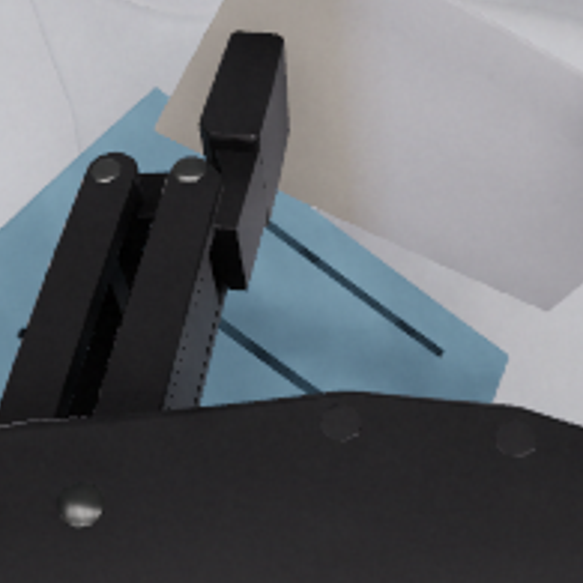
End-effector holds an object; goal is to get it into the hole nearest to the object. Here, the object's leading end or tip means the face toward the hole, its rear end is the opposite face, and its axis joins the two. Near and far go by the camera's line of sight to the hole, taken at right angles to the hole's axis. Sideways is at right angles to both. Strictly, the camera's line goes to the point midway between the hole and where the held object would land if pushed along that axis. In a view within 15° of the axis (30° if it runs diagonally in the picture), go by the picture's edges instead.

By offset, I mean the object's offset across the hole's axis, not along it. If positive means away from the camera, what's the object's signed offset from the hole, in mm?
-6.7 mm
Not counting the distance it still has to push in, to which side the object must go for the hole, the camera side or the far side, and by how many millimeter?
To the far side, 6.7 mm.
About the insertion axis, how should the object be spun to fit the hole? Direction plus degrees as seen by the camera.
CW 17°
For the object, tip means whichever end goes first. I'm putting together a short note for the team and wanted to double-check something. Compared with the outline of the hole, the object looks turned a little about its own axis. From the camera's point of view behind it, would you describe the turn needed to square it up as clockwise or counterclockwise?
Clockwise
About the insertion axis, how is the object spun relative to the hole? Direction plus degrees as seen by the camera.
CCW 17°
